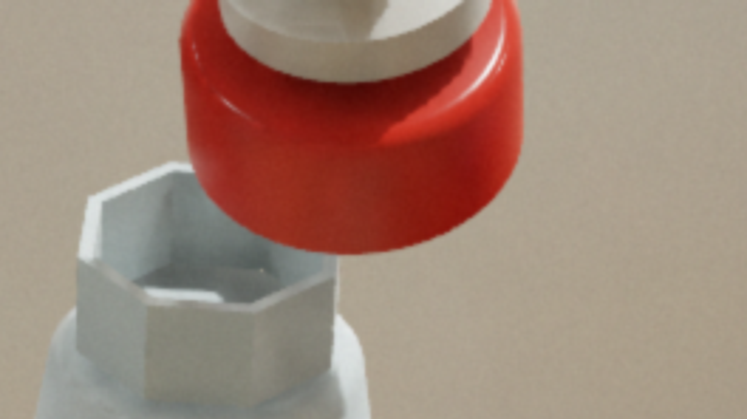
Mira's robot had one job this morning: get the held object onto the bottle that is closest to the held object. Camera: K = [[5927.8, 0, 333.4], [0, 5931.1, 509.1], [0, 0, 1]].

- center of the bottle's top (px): (211, 236)
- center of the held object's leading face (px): (355, 130)
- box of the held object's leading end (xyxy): [188, 10, 523, 254]
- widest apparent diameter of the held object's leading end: 336 px
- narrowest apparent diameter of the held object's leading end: 243 px
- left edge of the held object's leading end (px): (186, 131)
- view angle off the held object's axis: 44°
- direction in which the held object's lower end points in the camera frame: [0.04, 0.64, 0.76]
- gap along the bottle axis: 15.6 mm
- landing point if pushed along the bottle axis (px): (347, 262)
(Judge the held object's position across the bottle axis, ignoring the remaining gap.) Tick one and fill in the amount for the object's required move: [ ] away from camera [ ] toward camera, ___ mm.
Away from camera, 3.5 mm
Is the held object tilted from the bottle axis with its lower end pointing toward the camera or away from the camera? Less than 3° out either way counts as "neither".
away
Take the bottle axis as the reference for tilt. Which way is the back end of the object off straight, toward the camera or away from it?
Toward the camera, by 13°.
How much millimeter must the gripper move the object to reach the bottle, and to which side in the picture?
13.7 mm to the left
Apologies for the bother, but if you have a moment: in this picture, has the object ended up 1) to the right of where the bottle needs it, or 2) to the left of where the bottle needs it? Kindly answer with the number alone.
1
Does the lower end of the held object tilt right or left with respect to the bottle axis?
right
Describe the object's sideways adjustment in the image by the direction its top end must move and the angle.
Right, 5°
